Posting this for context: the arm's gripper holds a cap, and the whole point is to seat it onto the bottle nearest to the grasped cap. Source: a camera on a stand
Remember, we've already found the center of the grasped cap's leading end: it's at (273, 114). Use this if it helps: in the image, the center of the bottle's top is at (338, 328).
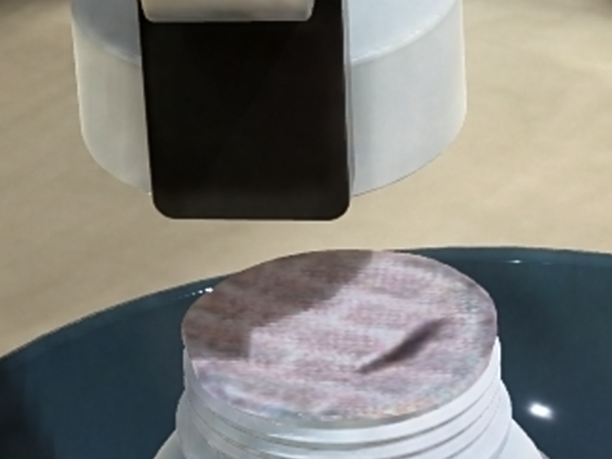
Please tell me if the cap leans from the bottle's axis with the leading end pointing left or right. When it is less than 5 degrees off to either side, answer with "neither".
neither

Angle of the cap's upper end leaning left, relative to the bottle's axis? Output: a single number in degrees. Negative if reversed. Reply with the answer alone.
1.1
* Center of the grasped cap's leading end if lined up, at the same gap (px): (332, 181)

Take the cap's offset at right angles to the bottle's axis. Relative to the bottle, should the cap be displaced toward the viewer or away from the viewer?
Toward the viewer

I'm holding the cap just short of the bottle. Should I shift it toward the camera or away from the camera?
I should shift it toward the camera.
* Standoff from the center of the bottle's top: 19.1 mm
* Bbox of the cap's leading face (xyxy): [82, 25, 466, 211]

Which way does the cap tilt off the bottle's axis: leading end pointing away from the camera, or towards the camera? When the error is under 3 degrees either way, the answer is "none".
none
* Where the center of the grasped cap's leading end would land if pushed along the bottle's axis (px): (280, 258)
